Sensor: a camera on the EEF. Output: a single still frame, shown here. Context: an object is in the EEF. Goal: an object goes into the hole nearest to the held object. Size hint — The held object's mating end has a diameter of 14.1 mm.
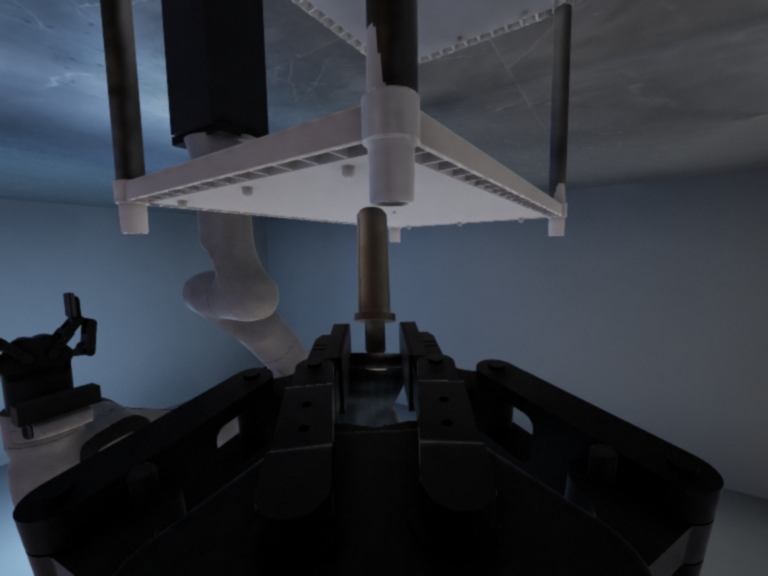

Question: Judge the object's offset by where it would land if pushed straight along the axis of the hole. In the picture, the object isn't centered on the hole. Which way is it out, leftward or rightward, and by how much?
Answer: Leftward, 9 mm
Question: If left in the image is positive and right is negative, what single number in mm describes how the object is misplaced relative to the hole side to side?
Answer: +9 mm
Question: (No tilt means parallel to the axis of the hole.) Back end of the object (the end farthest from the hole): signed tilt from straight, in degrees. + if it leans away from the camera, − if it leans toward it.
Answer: -13°
